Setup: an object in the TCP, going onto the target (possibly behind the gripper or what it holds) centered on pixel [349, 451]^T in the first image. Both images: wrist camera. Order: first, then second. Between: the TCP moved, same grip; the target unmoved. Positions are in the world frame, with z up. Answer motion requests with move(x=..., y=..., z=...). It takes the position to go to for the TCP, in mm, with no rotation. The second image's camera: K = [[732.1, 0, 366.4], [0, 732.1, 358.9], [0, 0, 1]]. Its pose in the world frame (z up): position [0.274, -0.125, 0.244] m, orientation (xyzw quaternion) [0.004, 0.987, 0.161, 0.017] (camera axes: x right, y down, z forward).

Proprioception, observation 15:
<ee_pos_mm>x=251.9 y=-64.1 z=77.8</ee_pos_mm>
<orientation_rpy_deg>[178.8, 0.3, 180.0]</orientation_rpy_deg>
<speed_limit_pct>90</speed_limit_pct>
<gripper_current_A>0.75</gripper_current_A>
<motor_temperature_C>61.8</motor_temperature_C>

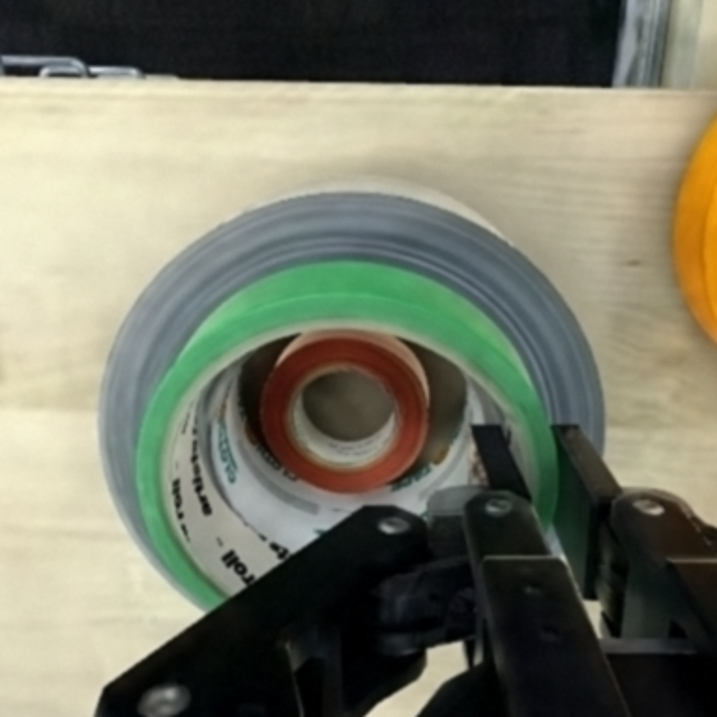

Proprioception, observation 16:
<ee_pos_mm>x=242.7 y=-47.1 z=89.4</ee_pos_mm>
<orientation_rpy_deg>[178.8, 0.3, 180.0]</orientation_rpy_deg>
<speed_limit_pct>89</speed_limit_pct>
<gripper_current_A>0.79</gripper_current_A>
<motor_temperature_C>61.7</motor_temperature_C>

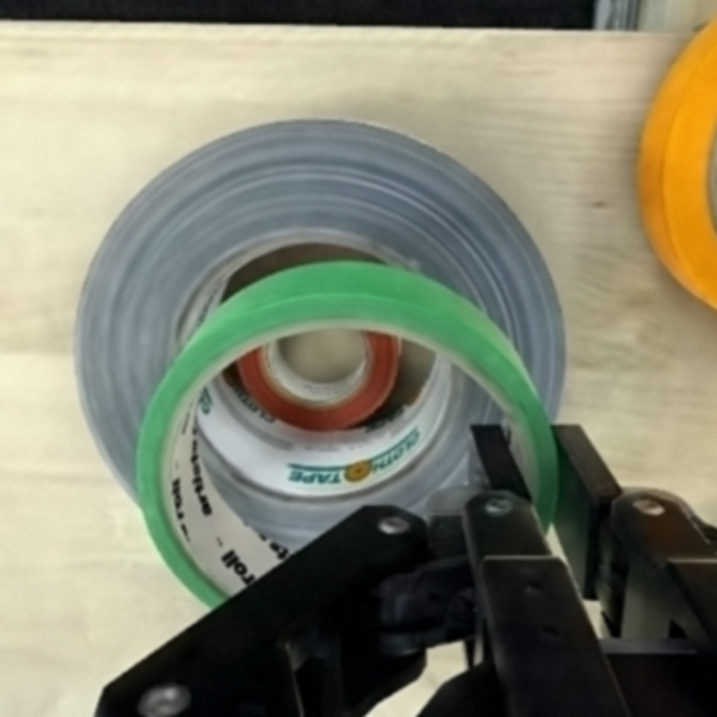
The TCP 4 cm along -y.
move(x=242.7, y=-87.1, z=89.4)
